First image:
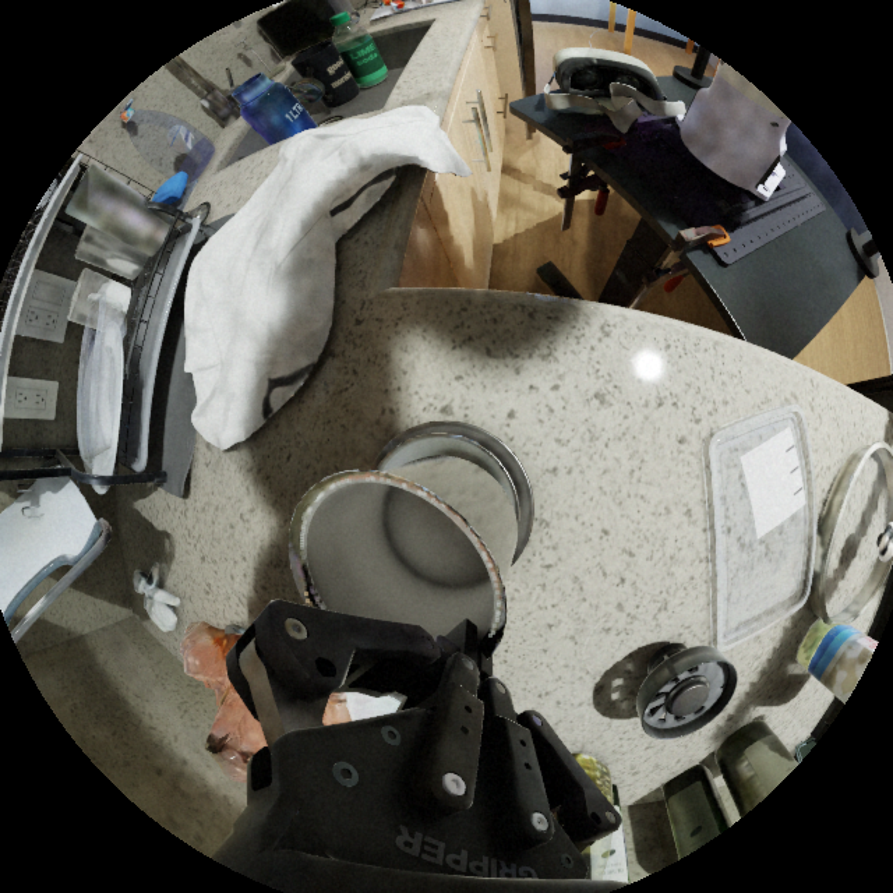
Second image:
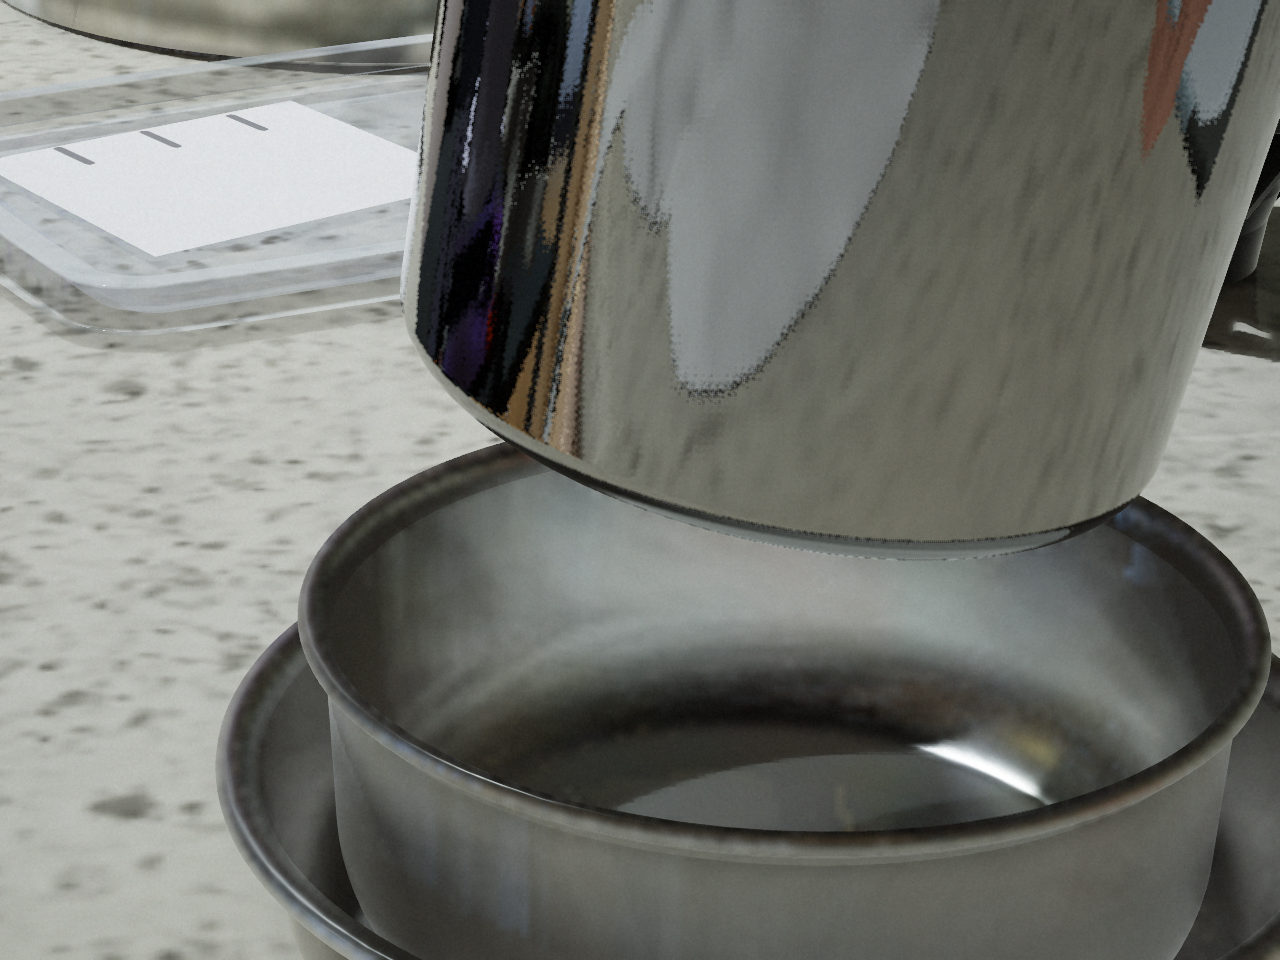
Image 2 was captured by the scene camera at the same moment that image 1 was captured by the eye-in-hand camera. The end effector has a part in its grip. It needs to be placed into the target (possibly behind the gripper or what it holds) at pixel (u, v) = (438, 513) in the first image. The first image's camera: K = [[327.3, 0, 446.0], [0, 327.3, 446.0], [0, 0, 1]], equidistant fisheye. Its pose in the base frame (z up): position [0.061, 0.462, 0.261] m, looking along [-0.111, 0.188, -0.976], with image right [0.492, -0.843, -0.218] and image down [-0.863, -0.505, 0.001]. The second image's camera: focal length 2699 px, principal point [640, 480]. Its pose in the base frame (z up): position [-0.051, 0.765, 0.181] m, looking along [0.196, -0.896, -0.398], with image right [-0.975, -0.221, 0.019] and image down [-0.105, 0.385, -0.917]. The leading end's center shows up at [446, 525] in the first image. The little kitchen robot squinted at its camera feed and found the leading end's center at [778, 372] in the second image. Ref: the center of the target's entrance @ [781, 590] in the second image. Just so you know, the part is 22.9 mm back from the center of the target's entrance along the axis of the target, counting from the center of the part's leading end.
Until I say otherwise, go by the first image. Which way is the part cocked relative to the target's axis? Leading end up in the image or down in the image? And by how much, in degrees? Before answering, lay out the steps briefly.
Leading end at [446, 525]
50 mm back along its center line: [411, 561]
If it were straight, that would be at [422, 550]
The difference has a component of 13.2 px down in the image
At about 1.93 px/mm, that's 13.2 / 1.93 = 6.8 mm
Its back end leans asin(6.8 / 50) = 8° that way, so its leading end points up in the image
So: Up, 8°
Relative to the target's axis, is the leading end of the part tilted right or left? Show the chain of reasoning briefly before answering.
Leading end at [446, 525]
50 mm back along its center line: [411, 561]
If it were straight, that would be at [422, 550]
The difference has a component of 12.3 px left
At about 2.0 px/mm, that's 12.3 / 2.0 = 6.2 mm
Its back end leans asin(6.2 / 50) = 7° that way, so its leading end points right
So: Right
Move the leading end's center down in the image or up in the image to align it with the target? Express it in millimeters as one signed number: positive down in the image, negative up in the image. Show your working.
Leading end at [446, 525], target at [438, 513]
Gap along the axis ≈ 22.9 mm
Pushed straight in, it lands at [453, 518]
Its miss has a component of 3.5 px down in the image
Scale that way ≈ 1.41 px/mm
Offset = 3.5 / 1.41 = 2.5 mm
So: -2.5
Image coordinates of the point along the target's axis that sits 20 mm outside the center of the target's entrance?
[430, 520]
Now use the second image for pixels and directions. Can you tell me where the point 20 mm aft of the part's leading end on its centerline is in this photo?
[815, 215]
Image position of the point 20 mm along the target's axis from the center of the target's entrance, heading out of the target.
[788, 431]
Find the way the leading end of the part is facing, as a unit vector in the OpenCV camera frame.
[-0.19, 0.87, 0.46]
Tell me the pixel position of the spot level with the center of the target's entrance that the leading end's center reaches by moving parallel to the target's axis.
[770, 551]
